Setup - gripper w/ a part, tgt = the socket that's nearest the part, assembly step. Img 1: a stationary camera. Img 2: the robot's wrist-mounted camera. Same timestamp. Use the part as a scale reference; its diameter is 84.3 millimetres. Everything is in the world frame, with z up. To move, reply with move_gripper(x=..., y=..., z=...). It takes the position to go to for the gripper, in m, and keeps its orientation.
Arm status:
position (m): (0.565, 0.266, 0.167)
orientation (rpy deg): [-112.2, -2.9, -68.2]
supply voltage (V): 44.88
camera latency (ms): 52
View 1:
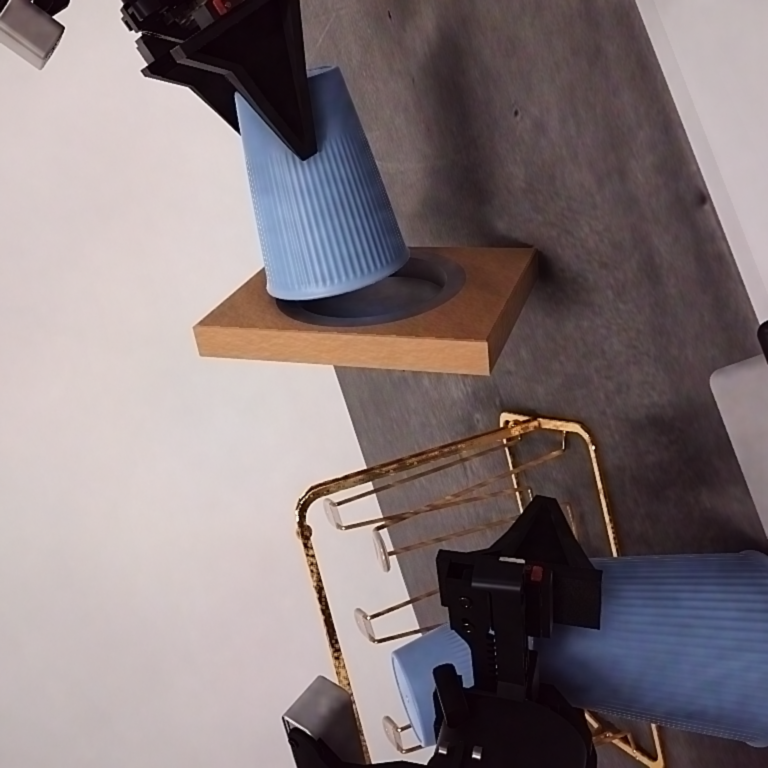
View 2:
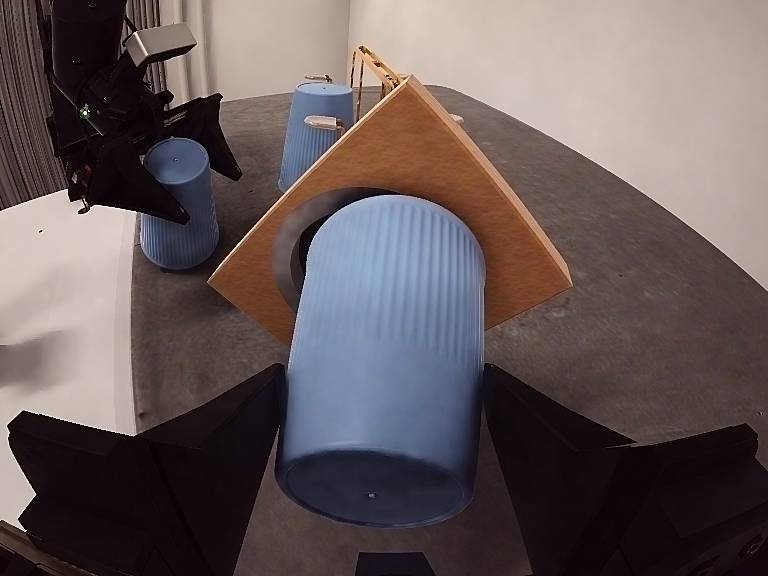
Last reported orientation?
[-112.2, -2.9, -68.2]

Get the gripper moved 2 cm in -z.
move_gripper(x=0.565, y=0.266, z=0.147)
